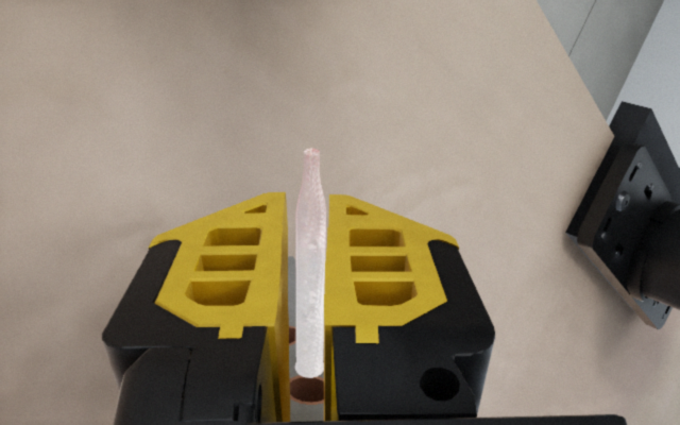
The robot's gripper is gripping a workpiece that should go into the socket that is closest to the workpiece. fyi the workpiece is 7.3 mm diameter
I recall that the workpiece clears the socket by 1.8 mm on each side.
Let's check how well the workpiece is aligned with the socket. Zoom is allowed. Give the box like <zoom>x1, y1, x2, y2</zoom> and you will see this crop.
<zoom>190, 245, 370, 425</zoom>
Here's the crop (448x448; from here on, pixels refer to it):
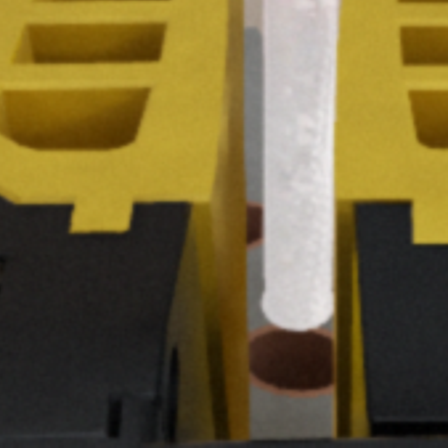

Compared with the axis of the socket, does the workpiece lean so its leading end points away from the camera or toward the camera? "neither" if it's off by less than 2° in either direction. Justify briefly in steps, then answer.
Leading end at (298, 304)
30 mm back along its center line: (300, 68)
If it were straight, that would be at (324, 38)
The difference has a component of 26.1 px toward the camera
At about 4.53 px/mm, that's 26.1 / 4.53 = 5.8 mm
Its back end leans asin(5.8 / 30) = 11° that way, so its leading end points away from the camera
Answer: Away

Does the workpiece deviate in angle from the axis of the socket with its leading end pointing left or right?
Right

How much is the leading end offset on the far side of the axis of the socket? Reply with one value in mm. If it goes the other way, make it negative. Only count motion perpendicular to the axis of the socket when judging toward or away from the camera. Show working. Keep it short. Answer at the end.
Leading end at (298, 304), socket at (296, 359)
Gap along the axis ≈ 5.1 mm
Pushed straight in, it lands at (294, 347)
Its miss has a component of 11.5 px away from the camera
Scale that way ≈ 5.58 px/mm
Offset = 11.5 / 5.58 = 2.1 mm
Answer: 2.1

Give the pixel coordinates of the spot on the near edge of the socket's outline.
(293, 390)

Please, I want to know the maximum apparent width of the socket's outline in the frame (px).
107 px

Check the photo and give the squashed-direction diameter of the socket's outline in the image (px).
61 px

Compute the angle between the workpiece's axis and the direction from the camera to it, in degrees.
46°

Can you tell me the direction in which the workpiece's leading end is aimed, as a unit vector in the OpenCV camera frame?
[-0.03, 0.84, 0.54]

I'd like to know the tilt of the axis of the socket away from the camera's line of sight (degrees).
56°

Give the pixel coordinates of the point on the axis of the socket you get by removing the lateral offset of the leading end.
(300, 316)
